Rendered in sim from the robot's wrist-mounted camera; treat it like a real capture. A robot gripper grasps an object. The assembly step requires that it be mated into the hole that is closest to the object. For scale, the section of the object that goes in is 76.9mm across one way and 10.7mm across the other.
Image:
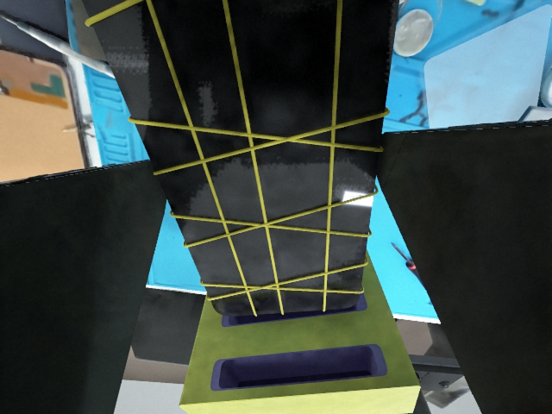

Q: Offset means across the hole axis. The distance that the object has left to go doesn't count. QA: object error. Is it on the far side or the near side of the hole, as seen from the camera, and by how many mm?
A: Near side, 11.2 mm
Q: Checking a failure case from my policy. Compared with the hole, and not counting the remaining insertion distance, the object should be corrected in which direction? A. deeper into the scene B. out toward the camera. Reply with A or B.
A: A
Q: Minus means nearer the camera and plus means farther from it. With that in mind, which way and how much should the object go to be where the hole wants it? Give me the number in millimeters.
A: +11.2 mm
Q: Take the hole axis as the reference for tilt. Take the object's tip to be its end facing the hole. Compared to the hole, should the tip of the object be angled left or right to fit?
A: Right.
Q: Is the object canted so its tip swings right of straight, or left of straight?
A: Left
